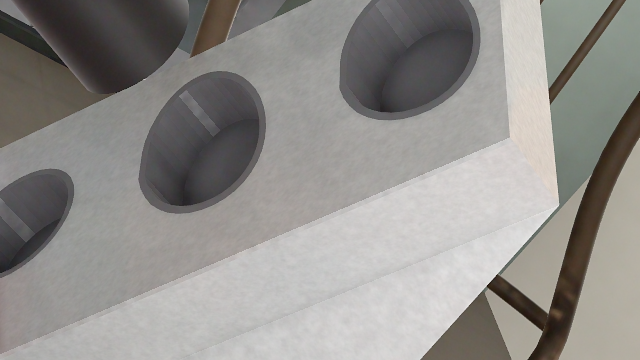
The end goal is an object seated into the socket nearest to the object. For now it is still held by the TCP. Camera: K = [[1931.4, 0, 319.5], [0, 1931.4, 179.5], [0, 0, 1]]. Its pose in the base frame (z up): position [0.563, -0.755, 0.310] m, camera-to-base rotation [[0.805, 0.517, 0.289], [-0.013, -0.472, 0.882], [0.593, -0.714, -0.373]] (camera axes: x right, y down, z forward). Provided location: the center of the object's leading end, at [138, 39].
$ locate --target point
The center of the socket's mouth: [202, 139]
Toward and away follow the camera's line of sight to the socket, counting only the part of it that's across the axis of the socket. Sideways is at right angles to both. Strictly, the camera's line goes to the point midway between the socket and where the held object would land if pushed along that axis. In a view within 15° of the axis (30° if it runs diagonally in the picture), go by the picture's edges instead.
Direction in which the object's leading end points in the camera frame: [0.56, 0.69, 0.46]
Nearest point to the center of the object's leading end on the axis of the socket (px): [139, 65]
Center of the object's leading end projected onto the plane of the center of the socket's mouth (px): [200, 112]
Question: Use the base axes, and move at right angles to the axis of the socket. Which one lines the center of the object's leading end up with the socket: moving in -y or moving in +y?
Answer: -y
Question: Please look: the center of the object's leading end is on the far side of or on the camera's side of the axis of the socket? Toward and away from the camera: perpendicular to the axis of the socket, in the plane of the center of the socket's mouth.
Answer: Far side
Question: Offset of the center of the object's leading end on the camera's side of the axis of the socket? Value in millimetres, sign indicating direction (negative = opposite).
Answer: -10
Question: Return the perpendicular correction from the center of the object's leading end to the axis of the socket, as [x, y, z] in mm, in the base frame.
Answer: [1.8, -10.2, -1.0]
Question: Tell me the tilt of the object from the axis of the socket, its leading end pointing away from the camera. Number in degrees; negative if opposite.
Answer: -7
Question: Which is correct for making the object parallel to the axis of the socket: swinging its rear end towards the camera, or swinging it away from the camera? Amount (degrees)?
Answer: 7° towards
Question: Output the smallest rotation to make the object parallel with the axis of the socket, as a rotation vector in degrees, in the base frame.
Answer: [2, 2, 7]
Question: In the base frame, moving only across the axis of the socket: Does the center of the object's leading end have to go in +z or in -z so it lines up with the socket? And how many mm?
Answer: 1 mm -z
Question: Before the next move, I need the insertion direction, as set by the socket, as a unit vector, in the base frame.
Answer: [0.91, 0.19, -0.36]
